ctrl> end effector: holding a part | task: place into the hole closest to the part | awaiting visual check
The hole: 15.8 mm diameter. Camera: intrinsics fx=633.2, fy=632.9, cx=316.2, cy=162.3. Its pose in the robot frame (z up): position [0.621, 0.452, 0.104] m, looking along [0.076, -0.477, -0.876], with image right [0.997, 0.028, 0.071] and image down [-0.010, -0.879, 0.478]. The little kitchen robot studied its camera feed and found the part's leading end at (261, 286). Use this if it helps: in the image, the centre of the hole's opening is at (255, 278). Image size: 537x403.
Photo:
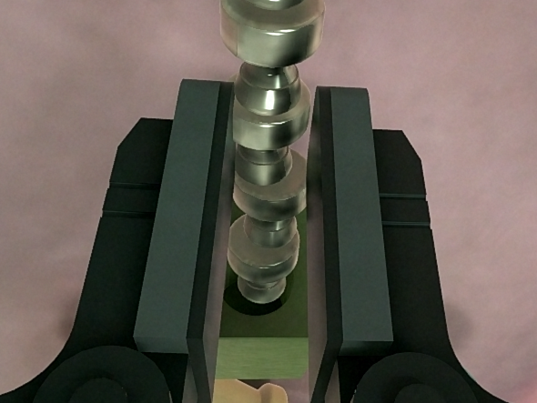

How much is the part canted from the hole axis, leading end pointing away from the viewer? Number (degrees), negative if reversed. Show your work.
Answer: If it were straight, the part would be seen about 19° from end-on
It's seen about 32° from end-on
Its back end leans 32 - 19 = 13° away from the viewer, so its leading end points toward the viewer
Final answer: -13

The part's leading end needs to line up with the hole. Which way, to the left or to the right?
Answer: Left

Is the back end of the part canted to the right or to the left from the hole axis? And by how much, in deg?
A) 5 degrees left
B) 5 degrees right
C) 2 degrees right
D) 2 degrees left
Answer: A

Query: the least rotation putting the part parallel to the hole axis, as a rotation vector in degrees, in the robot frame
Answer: [13, 0, -3]

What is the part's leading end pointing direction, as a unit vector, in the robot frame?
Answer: [-0.04, -0.95, -0.32]

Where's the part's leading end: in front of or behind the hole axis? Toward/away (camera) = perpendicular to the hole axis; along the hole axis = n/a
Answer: In front

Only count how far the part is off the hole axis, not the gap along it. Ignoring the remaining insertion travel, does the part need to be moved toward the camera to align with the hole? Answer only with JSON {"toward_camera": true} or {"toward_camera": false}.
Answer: {"toward_camera": false}

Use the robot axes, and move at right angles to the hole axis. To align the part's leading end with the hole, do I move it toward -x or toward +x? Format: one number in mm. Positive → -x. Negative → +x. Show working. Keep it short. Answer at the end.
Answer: Move to the right ≈ -1.5 mm, along [0.98, -0.18, 0.12]
Move away from the viewer ≈ 3.3 mm, along [0.20, 0.50, -0.84]
x: -1.5 × 0.98 + 3.3 × 0.2 = -0.8 mm
Final answer: 0.8

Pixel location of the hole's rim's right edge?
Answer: (293, 285)

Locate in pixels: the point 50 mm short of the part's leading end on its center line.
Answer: (269, 91)

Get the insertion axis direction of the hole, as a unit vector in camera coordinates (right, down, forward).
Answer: [-0.15, 0.49, 0.86]

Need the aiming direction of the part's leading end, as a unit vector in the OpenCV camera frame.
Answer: [-0.09, 0.68, 0.73]

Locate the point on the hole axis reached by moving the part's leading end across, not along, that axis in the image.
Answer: (257, 269)

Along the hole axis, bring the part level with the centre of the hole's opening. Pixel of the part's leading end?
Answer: (259, 294)

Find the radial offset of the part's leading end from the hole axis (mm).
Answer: 3.7 mm
